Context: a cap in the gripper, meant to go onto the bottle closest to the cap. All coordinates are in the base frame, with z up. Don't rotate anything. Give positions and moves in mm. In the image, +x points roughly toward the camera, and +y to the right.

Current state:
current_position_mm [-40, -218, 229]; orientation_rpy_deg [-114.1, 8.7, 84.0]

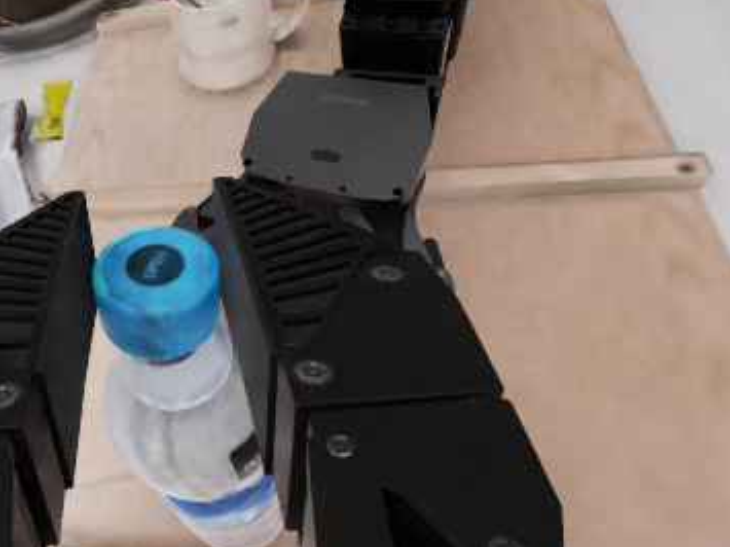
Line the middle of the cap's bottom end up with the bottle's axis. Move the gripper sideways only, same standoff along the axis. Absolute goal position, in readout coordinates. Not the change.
[-39, -219, 229]
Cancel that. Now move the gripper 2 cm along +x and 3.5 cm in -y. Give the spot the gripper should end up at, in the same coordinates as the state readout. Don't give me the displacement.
[-20, -253, 229]
